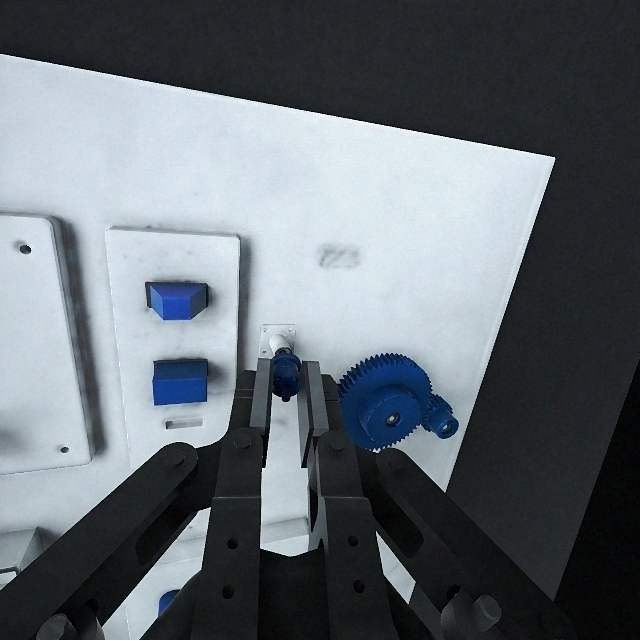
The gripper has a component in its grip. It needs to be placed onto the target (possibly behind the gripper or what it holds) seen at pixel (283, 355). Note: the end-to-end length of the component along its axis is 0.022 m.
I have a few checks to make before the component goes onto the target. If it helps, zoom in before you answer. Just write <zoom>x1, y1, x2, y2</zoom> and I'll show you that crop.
<zoom>240, 330, 340, 430</zoom>
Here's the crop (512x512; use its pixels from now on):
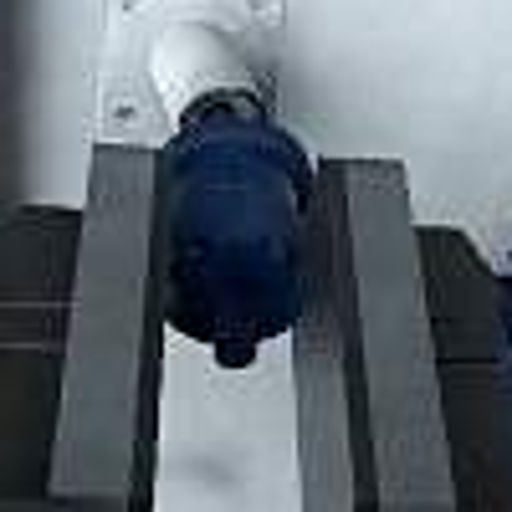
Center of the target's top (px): (224, 130)
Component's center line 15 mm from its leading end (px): (234, 294)
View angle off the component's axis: 41°
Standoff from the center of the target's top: 2 mm
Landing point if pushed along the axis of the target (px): (226, 163)
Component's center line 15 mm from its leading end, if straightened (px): (269, 265)
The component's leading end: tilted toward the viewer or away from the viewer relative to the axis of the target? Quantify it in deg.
7° toward
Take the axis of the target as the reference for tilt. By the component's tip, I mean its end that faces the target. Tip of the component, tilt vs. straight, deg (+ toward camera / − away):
7°
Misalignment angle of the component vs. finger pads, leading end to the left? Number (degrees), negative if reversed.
+1
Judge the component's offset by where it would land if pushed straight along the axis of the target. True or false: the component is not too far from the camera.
False
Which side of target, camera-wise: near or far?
Far.
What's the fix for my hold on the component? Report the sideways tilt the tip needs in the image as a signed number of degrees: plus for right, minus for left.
-14°
